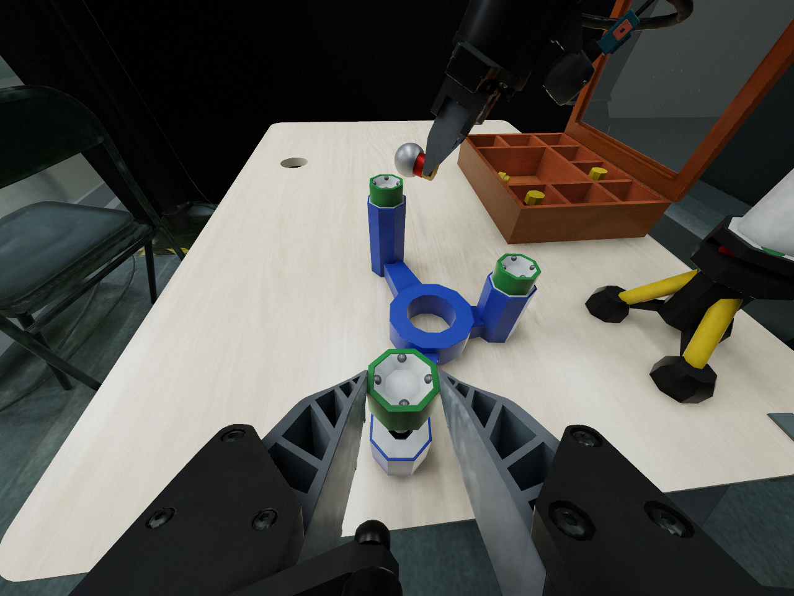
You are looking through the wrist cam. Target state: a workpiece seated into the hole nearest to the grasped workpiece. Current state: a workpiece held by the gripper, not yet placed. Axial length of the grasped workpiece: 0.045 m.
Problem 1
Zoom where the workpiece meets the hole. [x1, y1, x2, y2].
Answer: [320, 370, 440, 490]
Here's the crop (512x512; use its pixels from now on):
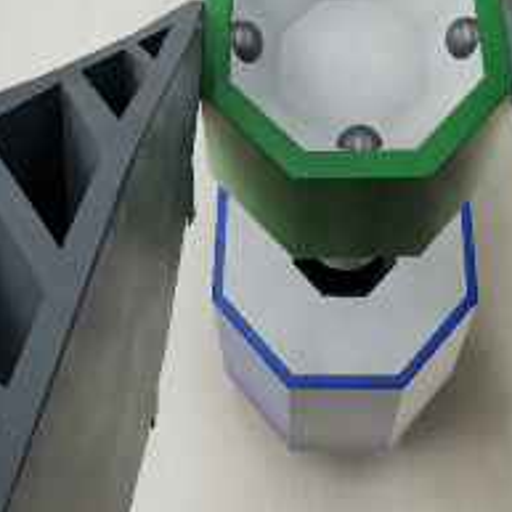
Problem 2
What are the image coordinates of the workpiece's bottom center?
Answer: (344, 230)
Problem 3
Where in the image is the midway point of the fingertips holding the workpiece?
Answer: (353, 72)
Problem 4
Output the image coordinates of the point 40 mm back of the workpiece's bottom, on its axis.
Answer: (353, 57)
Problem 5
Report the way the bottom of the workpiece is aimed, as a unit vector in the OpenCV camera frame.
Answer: [-0.01, 0.74, 0.67]
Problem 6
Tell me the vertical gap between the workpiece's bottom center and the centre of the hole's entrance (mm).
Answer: 19 mm
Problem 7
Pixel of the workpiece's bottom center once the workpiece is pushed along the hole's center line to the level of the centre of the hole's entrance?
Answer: (341, 279)
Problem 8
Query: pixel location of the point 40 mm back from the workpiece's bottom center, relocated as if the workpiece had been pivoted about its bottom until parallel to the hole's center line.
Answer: (355, 92)
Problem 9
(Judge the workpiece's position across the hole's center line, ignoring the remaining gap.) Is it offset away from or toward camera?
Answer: Toward
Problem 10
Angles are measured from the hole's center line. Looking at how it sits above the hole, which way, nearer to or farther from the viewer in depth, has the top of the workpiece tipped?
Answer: Away from the viewer
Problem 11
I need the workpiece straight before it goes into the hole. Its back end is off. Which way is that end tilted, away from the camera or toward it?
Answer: Away from the camera.
